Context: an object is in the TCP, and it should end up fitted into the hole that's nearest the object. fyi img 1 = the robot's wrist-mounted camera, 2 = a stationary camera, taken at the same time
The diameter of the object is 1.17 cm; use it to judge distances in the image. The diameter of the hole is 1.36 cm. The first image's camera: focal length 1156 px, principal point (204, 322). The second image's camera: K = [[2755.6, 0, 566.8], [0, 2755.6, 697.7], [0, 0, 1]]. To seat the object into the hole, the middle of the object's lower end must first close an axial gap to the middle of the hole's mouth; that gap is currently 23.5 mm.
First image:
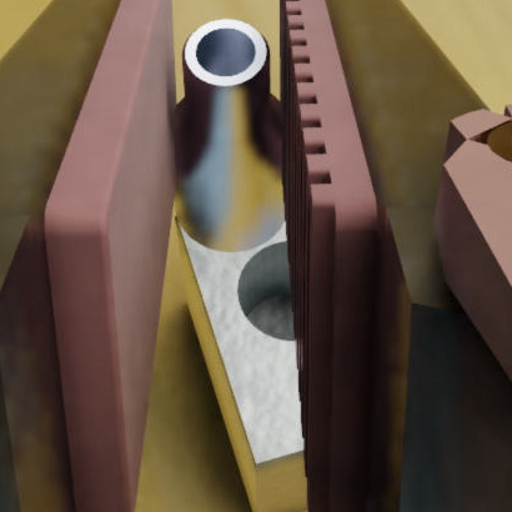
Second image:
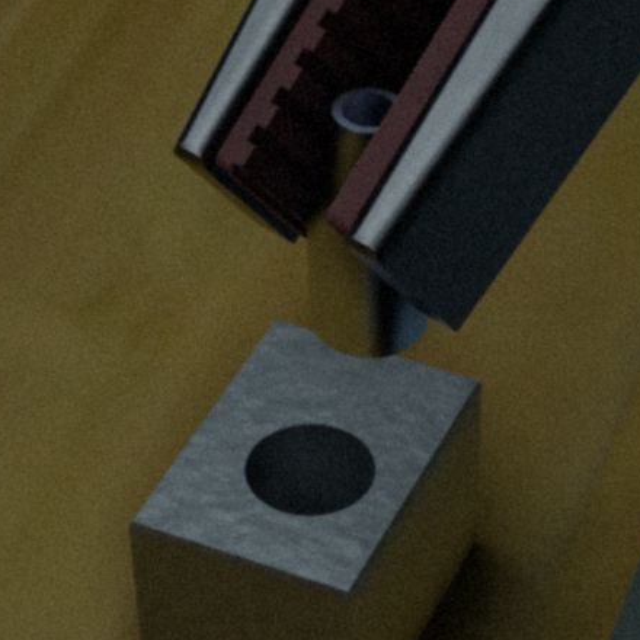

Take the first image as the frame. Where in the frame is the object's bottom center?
(232, 204)
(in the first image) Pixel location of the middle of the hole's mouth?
(293, 289)
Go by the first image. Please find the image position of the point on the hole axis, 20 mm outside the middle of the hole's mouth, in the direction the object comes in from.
(297, 205)
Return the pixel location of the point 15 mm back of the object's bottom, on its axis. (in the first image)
(228, 120)
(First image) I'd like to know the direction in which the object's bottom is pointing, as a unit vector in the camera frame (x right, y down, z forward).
[0.04, 0.41, 0.91]
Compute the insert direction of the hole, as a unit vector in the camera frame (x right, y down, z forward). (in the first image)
[0.05, 0.42, 0.90]
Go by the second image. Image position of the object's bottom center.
(369, 320)
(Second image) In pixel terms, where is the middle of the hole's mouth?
(310, 469)
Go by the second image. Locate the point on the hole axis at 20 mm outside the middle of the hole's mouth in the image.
(305, 325)
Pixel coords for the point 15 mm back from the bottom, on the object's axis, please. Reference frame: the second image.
(369, 197)
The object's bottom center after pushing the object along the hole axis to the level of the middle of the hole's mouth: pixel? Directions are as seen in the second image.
(371, 490)
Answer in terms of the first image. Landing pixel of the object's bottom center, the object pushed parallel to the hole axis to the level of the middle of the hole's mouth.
(237, 303)
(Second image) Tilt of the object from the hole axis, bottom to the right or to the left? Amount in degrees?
0 degrees
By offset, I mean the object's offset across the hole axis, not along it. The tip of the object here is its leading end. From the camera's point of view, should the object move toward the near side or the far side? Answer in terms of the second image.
Toward the far side.
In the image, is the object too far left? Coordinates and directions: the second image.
No
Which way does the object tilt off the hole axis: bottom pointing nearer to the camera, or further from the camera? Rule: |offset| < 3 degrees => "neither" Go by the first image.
neither
